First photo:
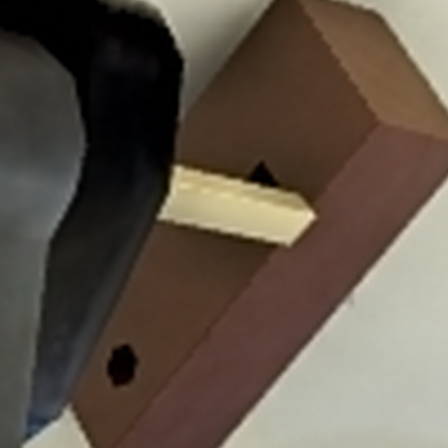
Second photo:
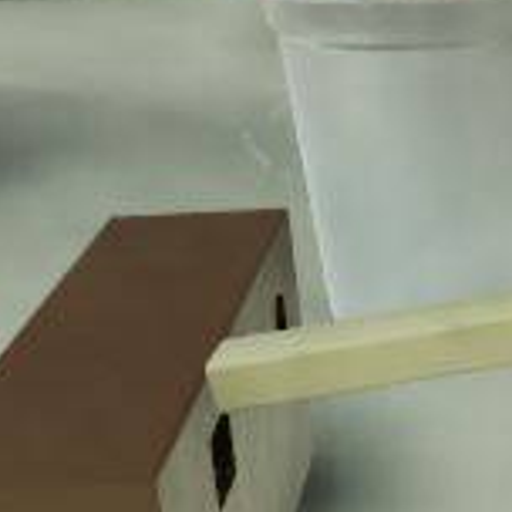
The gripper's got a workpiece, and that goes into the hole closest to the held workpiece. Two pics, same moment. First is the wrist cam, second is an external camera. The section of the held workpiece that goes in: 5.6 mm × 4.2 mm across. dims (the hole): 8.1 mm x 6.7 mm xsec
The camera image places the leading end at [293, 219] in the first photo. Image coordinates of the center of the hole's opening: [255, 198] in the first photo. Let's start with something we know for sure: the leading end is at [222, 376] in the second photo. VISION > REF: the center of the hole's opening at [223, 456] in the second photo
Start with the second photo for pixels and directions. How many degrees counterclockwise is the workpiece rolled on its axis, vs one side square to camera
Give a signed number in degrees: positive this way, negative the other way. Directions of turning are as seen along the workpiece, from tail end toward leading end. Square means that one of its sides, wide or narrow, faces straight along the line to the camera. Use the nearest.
22
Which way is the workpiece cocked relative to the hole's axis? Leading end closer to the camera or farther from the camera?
farther
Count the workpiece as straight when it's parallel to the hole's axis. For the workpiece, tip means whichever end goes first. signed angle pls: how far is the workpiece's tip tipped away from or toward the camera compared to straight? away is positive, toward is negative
+10°
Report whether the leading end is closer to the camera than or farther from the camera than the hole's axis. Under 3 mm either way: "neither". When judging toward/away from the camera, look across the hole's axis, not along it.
closer
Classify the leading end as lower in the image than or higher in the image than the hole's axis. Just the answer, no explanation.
higher
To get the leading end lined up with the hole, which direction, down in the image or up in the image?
down
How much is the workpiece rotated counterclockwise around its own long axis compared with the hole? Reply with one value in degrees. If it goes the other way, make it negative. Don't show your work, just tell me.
2
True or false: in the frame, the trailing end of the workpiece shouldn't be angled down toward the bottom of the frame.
False
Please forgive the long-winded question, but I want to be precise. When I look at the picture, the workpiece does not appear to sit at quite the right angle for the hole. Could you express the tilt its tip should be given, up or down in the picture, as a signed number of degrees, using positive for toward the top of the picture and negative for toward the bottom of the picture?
+6°
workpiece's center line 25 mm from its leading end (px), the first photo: [180, 196]
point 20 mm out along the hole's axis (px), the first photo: [144, 173]
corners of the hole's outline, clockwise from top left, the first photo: [262, 159], [283, 193], [248, 236], [228, 202]
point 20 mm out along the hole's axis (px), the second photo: [462, 446]
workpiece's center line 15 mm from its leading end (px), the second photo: [402, 345]
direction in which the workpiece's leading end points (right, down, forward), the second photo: [-0.97, 0.16, 0.20]
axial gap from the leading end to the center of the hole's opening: 1.8 mm
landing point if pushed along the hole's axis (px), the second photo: [199, 377]
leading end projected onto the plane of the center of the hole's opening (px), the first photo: [302, 221]
